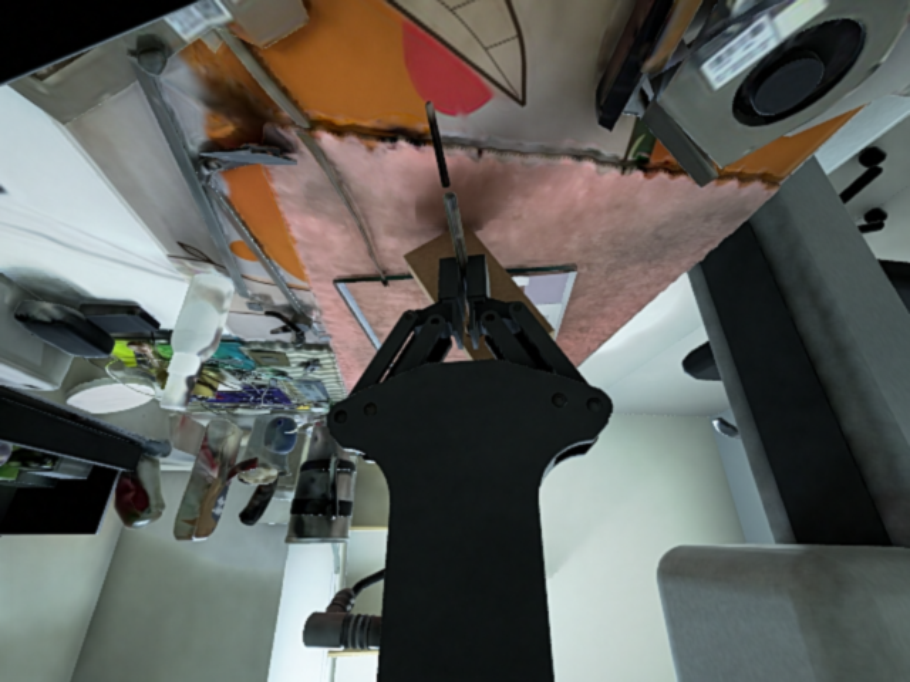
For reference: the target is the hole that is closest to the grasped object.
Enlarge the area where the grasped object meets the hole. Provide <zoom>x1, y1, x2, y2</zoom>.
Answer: <zoom>420, 290, 570, 440</zoom>
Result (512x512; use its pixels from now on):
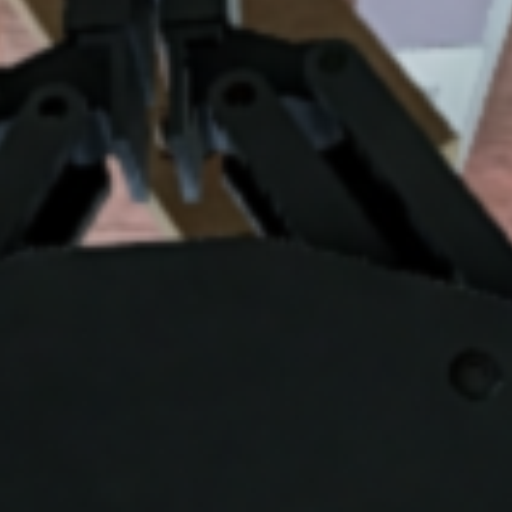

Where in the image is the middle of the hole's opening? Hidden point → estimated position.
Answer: (188, 129)

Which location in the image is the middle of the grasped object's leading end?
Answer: (189, 135)

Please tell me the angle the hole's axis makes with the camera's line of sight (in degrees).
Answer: 28 degrees

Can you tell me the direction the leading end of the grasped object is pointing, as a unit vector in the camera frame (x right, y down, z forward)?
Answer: [0.16, 0.57, 0.80]

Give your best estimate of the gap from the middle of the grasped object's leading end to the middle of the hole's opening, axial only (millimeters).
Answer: 25.1 mm

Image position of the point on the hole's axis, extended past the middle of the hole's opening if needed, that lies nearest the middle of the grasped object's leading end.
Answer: (172, 51)

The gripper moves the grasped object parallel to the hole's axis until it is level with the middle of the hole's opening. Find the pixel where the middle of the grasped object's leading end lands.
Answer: (204, 207)

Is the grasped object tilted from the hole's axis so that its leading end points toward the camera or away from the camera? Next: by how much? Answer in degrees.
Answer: Hard to tell from this view: probably between 29 degrees toward and 14 degrees away. A closer look or another angle would help.

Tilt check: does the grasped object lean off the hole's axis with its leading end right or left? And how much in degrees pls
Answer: Unclear from this view: somewhere between 14 degrees left and 30 degrees right. A closer look or another angle would help.

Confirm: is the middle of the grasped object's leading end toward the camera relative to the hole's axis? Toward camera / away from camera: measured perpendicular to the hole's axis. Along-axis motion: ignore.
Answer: Yes

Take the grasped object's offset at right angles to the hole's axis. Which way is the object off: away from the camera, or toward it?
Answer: toward
